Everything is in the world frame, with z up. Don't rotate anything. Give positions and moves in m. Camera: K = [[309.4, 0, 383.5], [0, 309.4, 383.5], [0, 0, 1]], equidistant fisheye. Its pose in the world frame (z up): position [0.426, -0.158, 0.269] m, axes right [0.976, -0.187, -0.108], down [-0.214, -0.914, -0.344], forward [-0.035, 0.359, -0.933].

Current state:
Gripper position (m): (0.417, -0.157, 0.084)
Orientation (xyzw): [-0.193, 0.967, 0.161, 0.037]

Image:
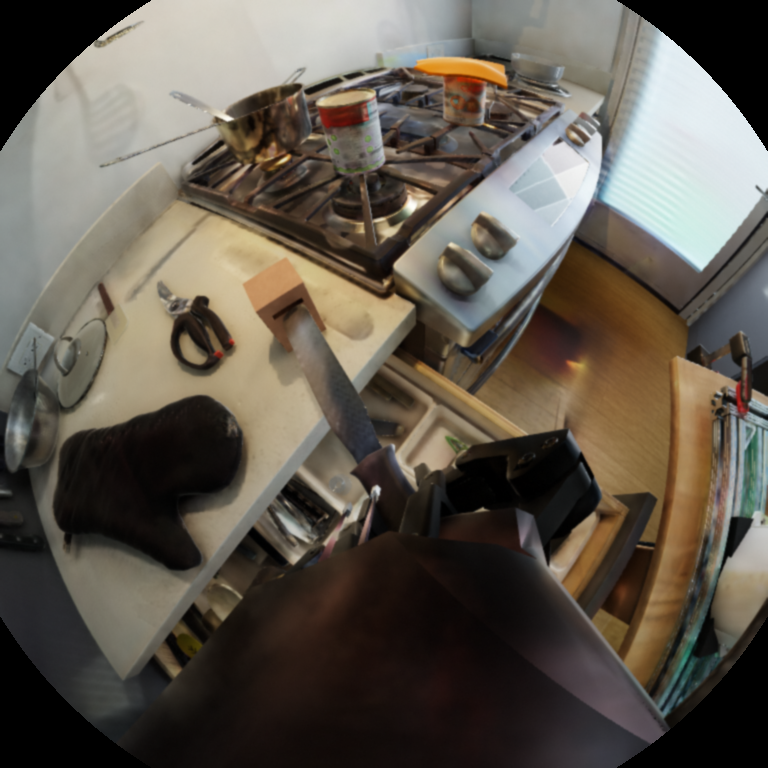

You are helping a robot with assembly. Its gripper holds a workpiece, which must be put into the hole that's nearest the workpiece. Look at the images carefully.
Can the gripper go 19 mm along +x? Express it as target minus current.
(0.019, 0.000, 0.000)
